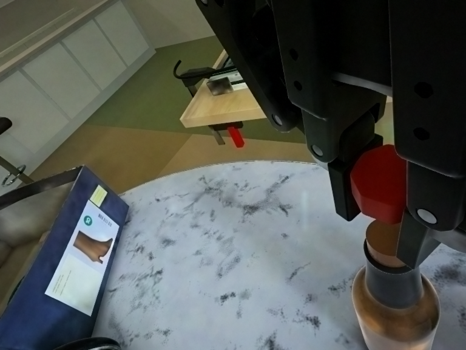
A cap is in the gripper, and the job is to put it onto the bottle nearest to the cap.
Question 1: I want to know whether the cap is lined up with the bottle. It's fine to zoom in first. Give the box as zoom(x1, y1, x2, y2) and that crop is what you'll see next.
zoom(276, 130, 466, 320)
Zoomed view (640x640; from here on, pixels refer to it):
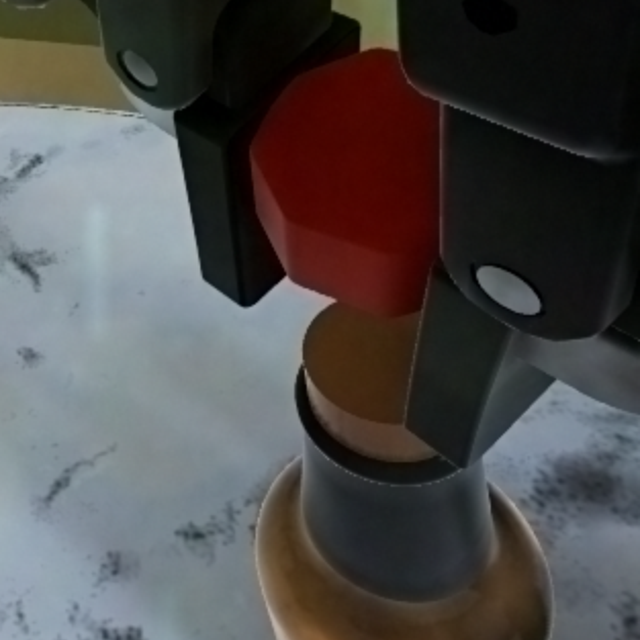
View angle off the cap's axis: 30 degrees
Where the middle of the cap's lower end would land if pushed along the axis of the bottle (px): (389, 383)

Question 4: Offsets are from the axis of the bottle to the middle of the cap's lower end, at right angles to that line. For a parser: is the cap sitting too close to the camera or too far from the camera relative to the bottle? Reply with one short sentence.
It is too close to the camera.

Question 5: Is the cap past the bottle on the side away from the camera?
No

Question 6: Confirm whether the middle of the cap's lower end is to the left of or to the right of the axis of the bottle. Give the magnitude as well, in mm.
Right, 0.5 mm
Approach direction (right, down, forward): [0.39, 0.66, 0.64]

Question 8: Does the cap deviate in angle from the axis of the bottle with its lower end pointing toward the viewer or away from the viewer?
Away

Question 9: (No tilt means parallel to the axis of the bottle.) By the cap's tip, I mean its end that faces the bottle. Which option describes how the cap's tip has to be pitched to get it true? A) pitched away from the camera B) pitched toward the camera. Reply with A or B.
B
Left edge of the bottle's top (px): (300, 349)
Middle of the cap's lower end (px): (382, 211)
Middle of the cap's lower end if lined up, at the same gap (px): (376, 180)
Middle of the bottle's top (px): (384, 355)
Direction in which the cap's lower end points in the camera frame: [0.41, 0.55, 0.72]
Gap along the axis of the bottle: 36.7 mm
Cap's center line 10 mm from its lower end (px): (382, 160)
